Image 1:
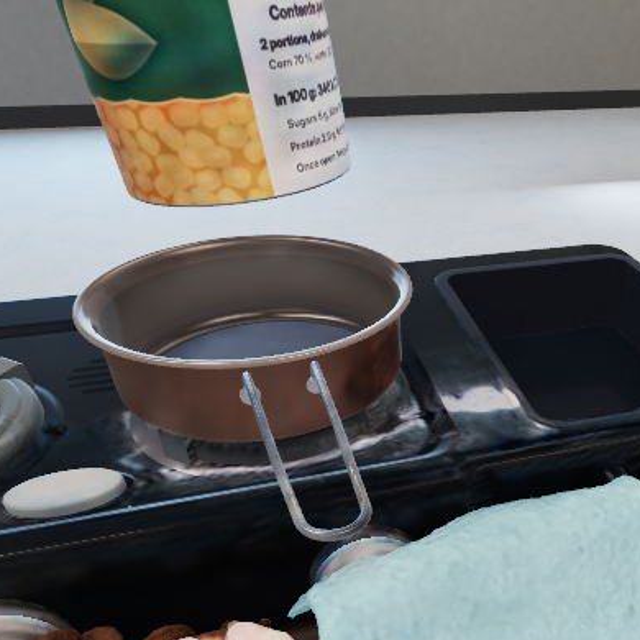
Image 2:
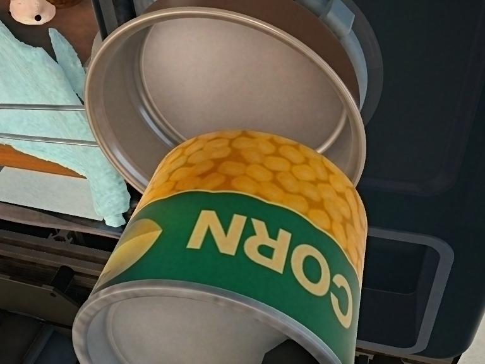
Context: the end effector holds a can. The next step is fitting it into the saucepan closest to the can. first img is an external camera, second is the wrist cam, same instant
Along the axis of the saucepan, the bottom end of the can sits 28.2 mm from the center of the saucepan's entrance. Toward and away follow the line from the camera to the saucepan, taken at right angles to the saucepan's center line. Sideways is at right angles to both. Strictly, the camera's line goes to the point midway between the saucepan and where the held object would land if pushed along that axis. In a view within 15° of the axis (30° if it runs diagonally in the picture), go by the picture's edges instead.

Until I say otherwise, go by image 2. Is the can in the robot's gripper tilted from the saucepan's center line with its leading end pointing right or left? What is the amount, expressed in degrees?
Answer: 0°
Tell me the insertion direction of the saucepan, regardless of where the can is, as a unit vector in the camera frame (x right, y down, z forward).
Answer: [0.26, -0.69, 0.67]
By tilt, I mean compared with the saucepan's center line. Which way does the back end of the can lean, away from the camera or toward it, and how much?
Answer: Toward the camera, 4 degrees.
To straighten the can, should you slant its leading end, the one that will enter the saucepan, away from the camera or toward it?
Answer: toward
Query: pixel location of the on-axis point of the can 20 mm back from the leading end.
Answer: x=240, y=267
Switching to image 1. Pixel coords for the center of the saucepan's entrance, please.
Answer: x=253, y=288
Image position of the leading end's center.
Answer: x=243, y=174
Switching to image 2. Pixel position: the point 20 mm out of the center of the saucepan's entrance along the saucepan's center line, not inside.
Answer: x=202, y=181
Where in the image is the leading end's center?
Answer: x=255, y=217
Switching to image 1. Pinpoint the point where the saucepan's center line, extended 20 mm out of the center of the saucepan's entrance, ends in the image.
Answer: x=240, y=223
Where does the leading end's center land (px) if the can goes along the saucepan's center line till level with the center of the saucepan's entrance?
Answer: x=261, y=264
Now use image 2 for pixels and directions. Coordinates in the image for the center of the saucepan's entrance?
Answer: x=220, y=140
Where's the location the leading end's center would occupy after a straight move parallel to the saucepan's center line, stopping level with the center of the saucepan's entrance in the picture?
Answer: x=276, y=155
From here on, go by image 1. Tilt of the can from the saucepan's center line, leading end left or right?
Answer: right
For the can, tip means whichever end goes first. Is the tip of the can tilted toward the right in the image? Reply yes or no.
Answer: yes
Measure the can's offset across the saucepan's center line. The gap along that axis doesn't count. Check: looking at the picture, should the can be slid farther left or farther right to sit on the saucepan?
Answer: Farther left
